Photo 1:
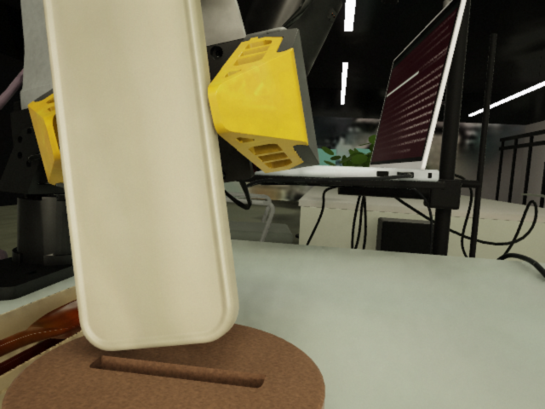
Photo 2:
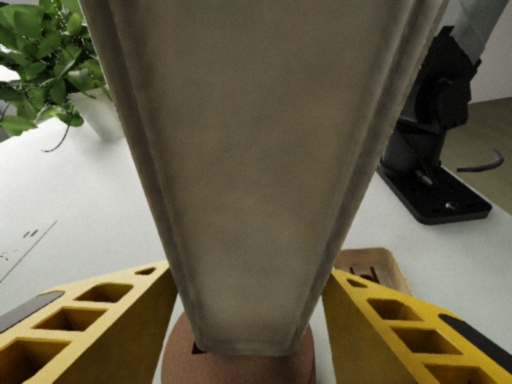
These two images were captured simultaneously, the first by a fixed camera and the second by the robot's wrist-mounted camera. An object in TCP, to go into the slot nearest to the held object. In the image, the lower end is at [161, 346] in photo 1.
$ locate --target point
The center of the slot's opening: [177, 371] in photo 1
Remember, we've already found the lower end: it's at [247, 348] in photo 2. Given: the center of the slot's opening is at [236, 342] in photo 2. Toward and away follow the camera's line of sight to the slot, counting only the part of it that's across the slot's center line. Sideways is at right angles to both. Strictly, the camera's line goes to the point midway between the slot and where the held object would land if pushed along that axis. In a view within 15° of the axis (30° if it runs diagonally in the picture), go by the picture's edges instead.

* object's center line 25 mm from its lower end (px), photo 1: [152, 271]
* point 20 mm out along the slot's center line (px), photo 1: [179, 309]
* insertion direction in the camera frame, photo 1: [-0.06, 1.00, 0.08]
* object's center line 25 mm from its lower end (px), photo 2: [248, 331]
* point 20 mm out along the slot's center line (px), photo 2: [229, 326]
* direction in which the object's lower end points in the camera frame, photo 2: [-0.04, 0.76, 0.65]
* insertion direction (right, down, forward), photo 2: [0.16, 0.80, 0.57]
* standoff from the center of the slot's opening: 5 mm
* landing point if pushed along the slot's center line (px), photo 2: [248, 351]
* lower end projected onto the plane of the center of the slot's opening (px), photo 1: [160, 360]
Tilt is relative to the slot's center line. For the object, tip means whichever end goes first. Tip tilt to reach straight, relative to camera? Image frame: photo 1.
9° away from the camera.
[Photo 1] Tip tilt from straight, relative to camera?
9° toward the camera.
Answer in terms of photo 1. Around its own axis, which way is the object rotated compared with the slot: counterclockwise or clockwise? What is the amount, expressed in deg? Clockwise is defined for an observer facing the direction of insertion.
3 deg clockwise
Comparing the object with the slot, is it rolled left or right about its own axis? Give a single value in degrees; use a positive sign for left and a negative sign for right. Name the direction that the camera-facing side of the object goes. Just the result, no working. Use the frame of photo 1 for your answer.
+3
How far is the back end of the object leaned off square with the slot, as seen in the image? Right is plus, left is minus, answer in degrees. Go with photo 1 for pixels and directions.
-9°
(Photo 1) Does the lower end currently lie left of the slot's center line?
yes
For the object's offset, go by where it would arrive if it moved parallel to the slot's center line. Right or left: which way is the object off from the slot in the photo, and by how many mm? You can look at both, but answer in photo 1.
Left, 5 mm
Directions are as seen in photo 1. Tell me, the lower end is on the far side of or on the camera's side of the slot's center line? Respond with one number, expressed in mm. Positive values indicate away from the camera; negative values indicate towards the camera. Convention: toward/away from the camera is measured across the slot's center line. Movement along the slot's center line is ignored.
+8
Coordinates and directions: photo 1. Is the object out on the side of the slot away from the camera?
Yes
